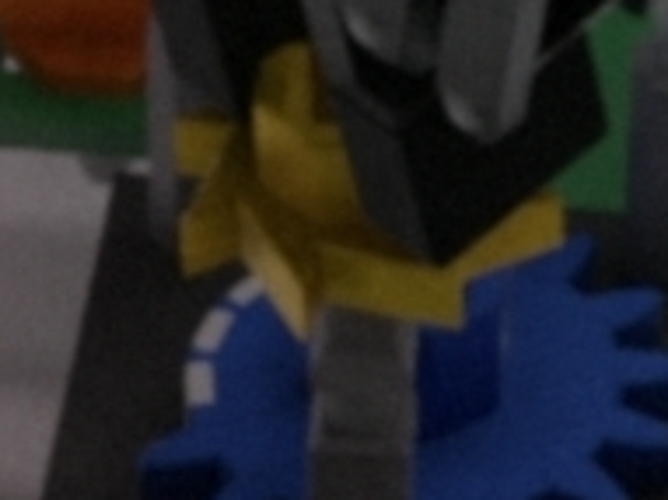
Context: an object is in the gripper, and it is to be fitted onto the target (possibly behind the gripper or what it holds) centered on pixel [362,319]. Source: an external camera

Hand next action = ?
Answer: Tilt the object's back end 3° to the right and 2° further from the camera, pivoting on its bottom. Then slide it straight on.

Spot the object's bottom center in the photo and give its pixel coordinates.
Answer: (368,209)

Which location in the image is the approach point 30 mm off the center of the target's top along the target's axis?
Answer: (365,25)

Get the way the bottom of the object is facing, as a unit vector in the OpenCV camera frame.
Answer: [-0.03, 0.77, 0.64]

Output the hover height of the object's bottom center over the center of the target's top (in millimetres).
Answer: 11.4

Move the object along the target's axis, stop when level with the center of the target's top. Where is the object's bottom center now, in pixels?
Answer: (367,318)

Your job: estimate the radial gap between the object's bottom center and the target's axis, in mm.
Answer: 0.4
